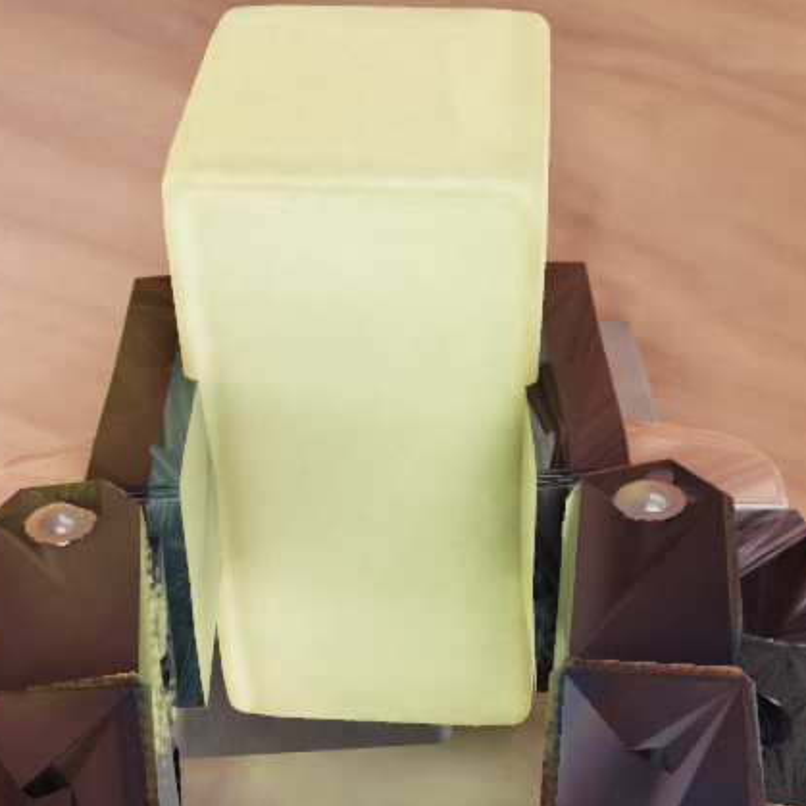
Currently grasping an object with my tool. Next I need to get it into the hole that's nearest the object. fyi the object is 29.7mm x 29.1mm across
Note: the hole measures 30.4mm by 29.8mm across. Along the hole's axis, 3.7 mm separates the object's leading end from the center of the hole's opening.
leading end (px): x=392, y=614
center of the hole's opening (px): x=298, y=647
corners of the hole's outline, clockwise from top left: x=162, y=564, x=435, y=549, x=454, y=742, x=139, y=761
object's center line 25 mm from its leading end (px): x=383, y=425
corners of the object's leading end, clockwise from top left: x=271, y=510, x=540, y=520, x=531, y=735, x=225, y=720
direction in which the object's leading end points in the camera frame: [0.02, 0.79, 0.61]
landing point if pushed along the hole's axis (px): x=393, y=643
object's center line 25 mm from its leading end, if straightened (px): x=381, y=407
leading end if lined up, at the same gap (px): x=296, y=619

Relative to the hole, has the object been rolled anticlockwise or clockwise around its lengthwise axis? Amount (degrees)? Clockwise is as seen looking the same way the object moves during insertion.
clockwise, 8°

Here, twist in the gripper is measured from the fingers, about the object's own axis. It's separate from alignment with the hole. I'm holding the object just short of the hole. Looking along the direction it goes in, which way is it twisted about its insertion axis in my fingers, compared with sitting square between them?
Clockwise

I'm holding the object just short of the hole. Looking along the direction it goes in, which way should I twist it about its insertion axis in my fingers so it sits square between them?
Counterclockwise

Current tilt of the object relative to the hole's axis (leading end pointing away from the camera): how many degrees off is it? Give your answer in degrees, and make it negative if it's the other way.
+7
